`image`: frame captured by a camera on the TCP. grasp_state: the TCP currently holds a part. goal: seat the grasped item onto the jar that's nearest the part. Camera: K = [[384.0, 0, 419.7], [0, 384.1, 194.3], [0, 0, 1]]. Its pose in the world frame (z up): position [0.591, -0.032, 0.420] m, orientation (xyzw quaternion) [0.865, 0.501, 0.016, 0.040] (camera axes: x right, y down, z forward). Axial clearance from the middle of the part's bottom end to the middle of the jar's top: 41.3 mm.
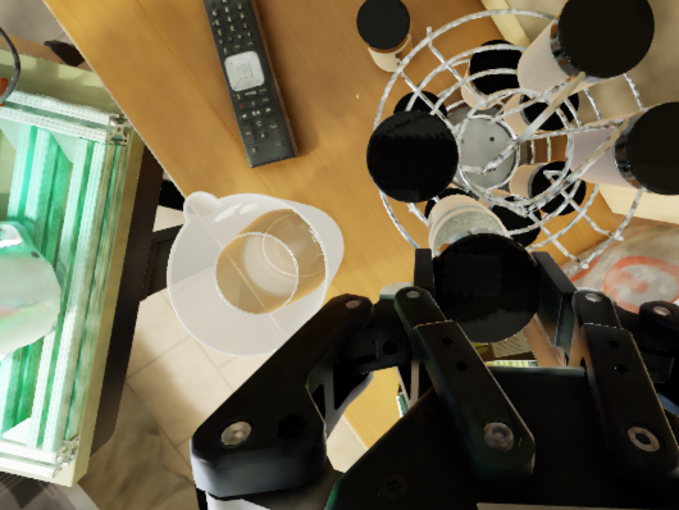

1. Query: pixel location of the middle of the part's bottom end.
[480, 279]
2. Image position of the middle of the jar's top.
[468, 244]
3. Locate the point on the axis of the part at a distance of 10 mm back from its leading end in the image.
[484, 287]
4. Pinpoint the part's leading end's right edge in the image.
[533, 280]
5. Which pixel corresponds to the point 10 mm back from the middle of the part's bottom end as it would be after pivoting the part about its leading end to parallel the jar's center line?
[484, 287]
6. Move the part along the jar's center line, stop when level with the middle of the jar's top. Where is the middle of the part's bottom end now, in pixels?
[469, 256]
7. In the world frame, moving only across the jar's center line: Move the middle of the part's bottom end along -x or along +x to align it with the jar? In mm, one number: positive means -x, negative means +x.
+6
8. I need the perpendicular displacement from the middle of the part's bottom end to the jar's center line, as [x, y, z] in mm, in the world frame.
[-5.8, 2.8, 0.0]
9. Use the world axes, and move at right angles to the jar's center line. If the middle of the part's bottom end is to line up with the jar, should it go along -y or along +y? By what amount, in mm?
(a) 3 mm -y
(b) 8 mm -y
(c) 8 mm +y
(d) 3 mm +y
d
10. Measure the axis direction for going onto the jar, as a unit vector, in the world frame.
[0.00, 0.00, -1.00]
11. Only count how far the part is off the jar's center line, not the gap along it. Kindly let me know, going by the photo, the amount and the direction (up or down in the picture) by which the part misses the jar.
Down, 6 mm
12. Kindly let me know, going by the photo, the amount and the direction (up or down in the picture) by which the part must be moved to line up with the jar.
Up, 6 mm
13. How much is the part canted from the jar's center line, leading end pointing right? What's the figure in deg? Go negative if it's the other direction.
0
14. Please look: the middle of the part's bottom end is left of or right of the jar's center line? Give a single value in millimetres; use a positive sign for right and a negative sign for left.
0
